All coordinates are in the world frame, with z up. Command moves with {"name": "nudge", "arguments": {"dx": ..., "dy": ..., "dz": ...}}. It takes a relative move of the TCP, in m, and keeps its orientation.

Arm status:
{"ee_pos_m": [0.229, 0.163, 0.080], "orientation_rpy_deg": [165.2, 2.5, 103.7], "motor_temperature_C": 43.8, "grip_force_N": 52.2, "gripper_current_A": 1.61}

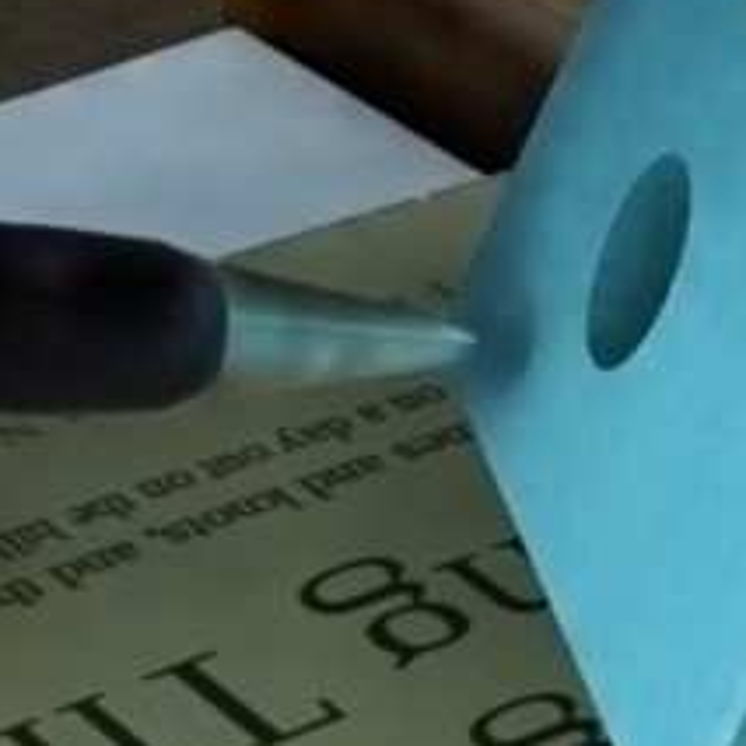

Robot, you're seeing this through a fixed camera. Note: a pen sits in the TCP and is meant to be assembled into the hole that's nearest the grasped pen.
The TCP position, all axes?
[0.229, 0.163, 0.080]
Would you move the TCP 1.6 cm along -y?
{"name": "nudge", "arguments": {"dx": 0.000, "dy": -0.016, "dz": 0.000}}
